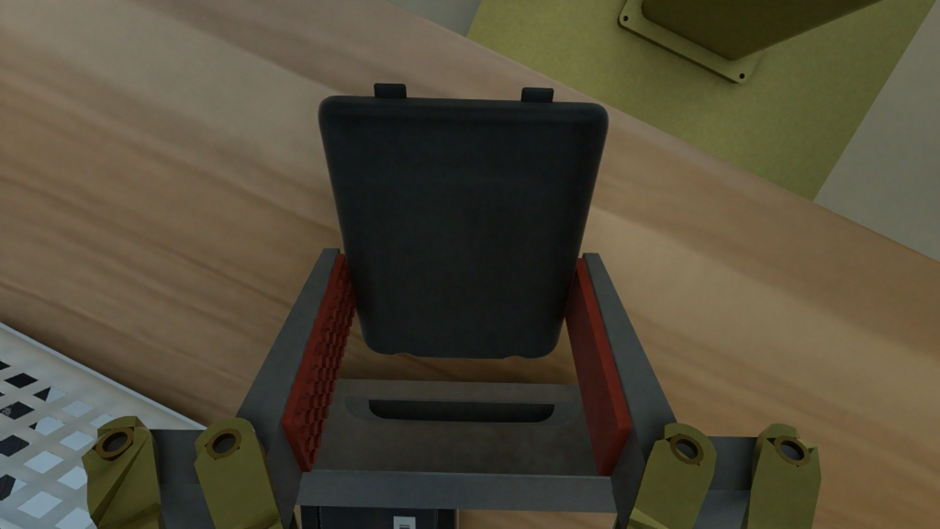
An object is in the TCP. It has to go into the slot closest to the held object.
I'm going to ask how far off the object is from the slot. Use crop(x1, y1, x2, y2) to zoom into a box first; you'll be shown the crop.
crop(200, 40, 680, 520)
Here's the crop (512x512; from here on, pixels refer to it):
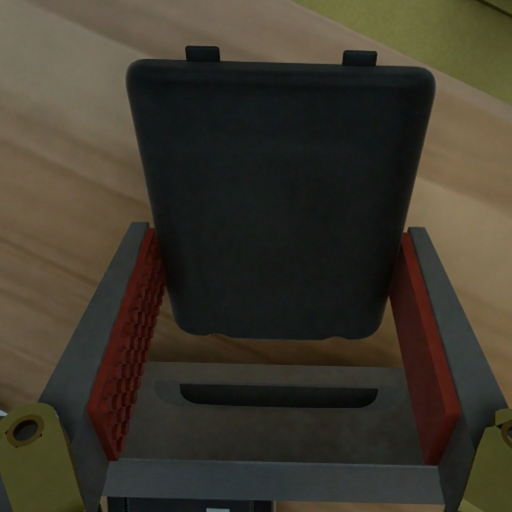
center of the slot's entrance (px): (278, 396)

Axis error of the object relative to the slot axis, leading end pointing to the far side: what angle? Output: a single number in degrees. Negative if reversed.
3

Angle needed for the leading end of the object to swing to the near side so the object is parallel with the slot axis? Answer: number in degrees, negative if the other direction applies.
3
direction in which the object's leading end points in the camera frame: [-0.02, 0.74, 0.67]
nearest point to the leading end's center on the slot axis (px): (279, 354)

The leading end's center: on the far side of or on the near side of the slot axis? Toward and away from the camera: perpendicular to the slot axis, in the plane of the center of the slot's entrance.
far side

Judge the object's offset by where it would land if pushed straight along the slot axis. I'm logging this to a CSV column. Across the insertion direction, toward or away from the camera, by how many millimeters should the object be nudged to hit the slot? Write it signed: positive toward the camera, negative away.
7.9
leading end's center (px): (277, 334)

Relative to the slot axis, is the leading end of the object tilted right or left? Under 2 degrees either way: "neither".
neither
